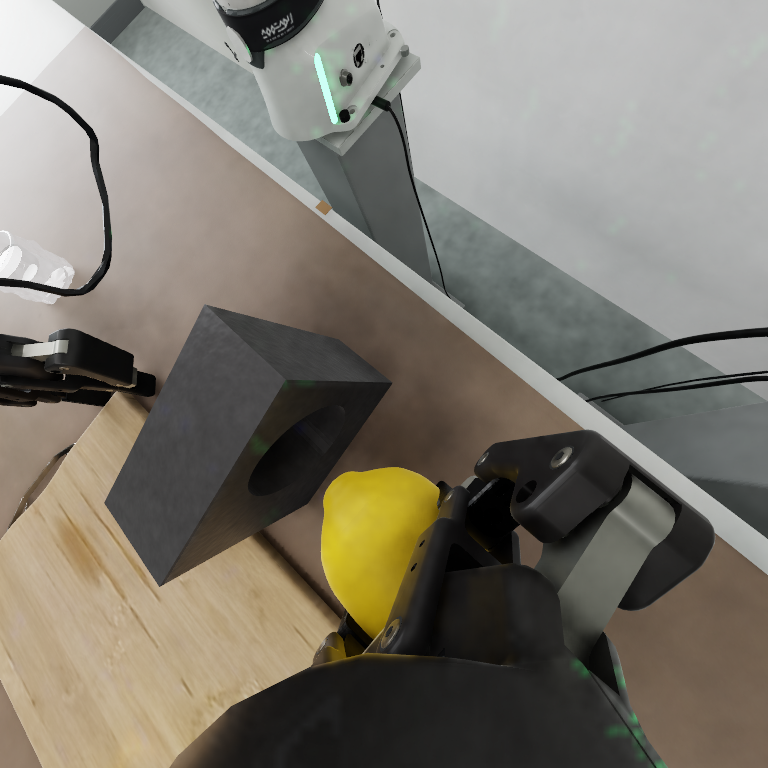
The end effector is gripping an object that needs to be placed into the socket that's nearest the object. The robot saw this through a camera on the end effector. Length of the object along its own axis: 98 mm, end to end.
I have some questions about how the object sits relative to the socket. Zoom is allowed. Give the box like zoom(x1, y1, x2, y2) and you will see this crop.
zoom(40, 190, 450, 600)
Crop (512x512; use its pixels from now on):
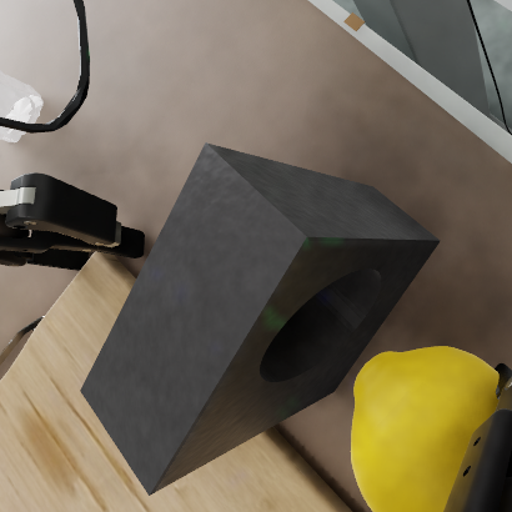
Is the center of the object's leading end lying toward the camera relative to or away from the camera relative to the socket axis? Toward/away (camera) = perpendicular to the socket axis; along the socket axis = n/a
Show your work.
Leading end at (365, 363), socket at (327, 326)
Gap along the axis ≈ 30.4 mm
Pushed straight in, it lands at (312, 310)
Its miss has a component of 21.5 px toward the camera
Scale that way ≈ 0.89 px/mm
Offset = 21.5 / 0.89 = 24.2 mm
=> toward
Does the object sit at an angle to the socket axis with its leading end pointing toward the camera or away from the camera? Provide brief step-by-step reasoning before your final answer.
If it were straight, the object would be seen about 77° from end-on
It's seen about 87° from end-on
Its back end leans 87 - 77 = 10° away from the camera, so its leading end points toward the camera
=> toward
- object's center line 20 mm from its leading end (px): (403, 402)
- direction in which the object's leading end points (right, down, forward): [-0.72, -0.67, 0.15]
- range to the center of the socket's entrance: 19.1 cm
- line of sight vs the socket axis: 69°
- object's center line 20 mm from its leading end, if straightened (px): (404, 402)
